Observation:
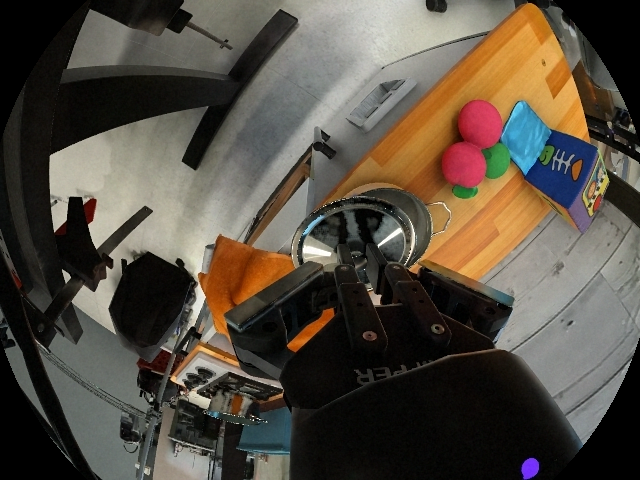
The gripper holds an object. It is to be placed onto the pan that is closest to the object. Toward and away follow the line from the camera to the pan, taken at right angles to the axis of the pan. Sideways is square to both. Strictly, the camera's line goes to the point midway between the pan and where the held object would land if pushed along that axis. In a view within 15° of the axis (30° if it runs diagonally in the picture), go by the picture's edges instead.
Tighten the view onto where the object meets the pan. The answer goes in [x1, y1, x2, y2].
[190, 60, 490, 360]
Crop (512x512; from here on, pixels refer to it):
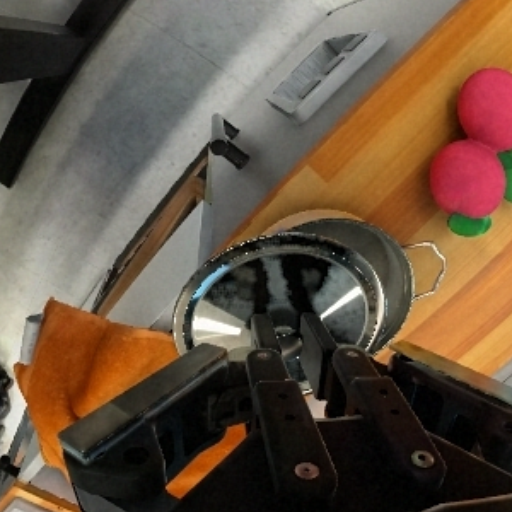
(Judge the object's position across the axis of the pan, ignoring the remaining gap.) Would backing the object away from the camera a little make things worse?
No
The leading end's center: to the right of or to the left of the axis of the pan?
Left
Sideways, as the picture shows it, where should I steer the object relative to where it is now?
Further right
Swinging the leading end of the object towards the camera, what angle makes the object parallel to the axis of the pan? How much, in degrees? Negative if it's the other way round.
-3
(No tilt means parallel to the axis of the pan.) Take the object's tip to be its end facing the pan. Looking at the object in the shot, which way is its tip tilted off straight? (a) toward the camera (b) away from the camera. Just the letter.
a
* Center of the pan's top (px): [327, 308]
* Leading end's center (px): [281, 328]
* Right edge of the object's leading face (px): [384, 296]
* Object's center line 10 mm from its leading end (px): [284, 343]
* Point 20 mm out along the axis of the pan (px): [336, 332]
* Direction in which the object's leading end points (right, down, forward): [-0.01, -0.61, 0.79]
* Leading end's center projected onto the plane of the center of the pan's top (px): [275, 301]
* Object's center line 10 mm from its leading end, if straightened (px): [284, 342]
